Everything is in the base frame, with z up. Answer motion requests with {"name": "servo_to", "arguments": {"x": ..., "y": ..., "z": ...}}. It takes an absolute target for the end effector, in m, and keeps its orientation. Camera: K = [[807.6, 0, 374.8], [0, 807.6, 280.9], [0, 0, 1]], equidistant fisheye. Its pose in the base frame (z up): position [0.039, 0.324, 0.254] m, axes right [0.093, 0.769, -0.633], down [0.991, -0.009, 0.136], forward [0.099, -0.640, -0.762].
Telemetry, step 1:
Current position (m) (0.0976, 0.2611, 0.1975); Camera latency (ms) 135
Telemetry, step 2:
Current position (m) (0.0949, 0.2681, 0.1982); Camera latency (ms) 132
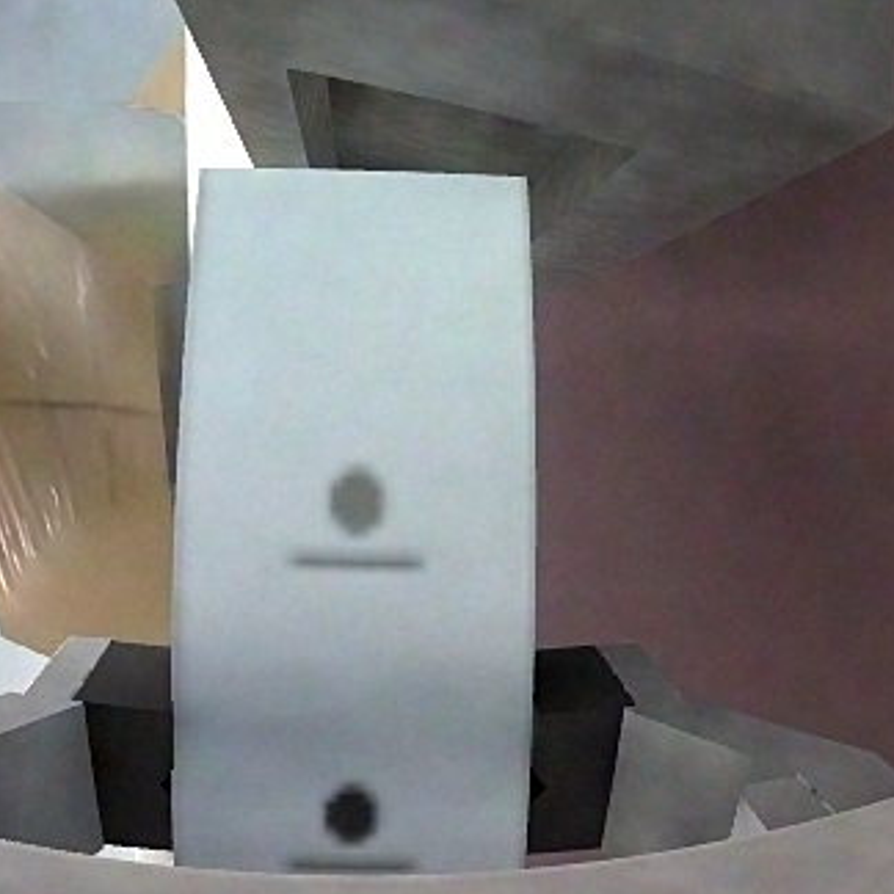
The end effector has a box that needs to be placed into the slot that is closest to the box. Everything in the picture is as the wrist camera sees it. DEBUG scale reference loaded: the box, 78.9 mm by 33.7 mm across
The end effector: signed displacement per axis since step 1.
(-0.0027, 0.0070, 0.0007)

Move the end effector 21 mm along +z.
{"name": "servo_to", "arguments": {"x": 0.0949, "y": 0.2681, "z": 0.2192}}
